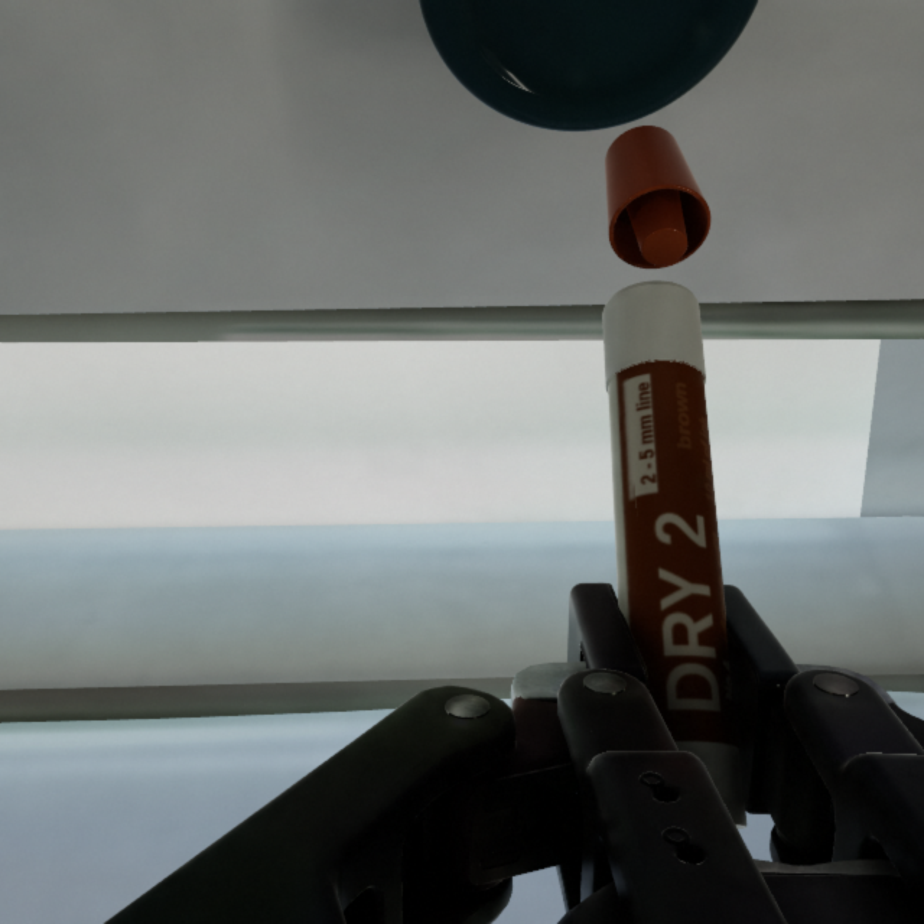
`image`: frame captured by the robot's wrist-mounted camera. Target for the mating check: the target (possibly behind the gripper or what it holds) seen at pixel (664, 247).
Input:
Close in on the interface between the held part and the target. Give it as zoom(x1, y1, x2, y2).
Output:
zoom(490, 150, 800, 460)
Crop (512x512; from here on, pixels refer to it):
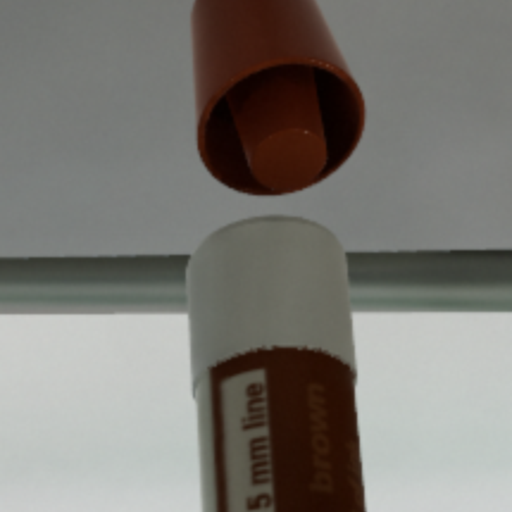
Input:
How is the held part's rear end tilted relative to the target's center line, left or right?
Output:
left
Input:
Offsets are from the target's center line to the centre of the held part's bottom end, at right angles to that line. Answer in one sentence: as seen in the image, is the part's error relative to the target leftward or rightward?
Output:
Its error is leftward.
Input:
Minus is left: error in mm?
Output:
-5.1 mm
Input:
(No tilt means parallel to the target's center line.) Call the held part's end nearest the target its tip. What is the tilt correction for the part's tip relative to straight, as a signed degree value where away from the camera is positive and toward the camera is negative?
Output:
+12.9°
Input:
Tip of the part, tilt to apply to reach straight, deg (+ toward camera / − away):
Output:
-12.9°
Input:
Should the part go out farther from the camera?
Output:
No
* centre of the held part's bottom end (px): (264, 258)
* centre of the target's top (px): (289, 161)
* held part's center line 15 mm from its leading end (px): (273, 373)
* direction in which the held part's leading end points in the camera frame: [0.02, -0.91, 0.42]
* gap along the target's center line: 4.7 mm
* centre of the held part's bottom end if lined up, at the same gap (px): (296, 188)
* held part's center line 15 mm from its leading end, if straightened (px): (286, 352)
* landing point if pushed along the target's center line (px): (258, 230)
